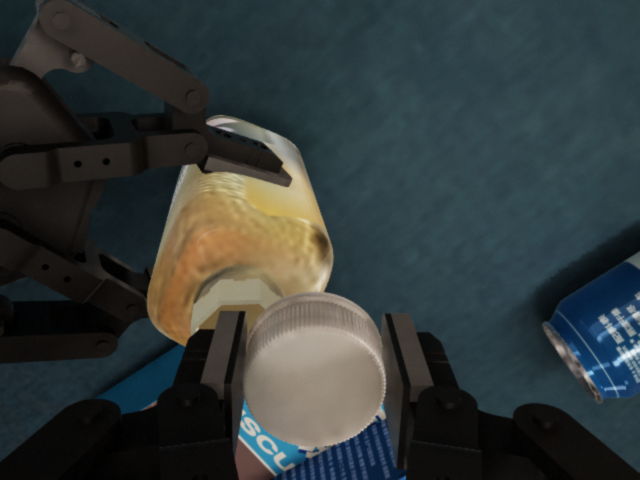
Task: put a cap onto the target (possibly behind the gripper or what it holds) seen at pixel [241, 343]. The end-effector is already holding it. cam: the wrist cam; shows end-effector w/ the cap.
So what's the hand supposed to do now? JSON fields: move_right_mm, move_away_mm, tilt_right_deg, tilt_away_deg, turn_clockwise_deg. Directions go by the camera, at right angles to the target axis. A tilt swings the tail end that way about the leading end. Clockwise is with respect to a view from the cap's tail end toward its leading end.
{"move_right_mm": -19.8, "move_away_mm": 6.2, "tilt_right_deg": 5, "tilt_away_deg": 2, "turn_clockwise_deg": 0}
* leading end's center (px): (313, 353)
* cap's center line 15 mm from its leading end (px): (314, 383)
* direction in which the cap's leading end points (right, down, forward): [-0.03, -0.36, 0.93]
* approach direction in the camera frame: [-0.12, -0.37, 0.92]
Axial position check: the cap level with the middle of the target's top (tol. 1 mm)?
no
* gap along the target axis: 20 mm
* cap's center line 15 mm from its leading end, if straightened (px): (320, 384)
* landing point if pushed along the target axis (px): (306, 317)
